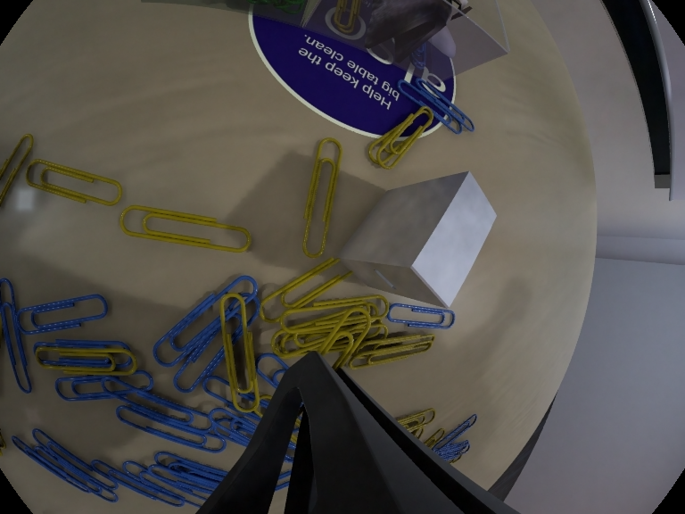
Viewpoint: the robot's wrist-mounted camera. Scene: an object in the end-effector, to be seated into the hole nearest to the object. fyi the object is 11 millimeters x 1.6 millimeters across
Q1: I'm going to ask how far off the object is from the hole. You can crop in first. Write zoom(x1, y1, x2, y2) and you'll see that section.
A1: zoom(280, 250, 410, 380)
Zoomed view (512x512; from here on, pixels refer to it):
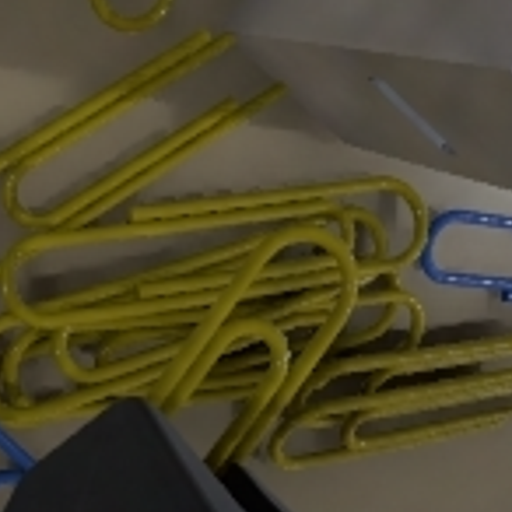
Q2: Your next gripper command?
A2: Twist the object 8° clockwise, as seen from its tail end. Then guide it straight in.
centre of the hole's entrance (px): [414, 117]
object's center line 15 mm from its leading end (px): [234, 377]
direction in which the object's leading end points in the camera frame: [0.59, -0.77, 0.25]
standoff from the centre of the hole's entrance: 1.3 cm
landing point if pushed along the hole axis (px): [417, 119]
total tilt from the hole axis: 1°
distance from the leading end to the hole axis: 0.0 cm
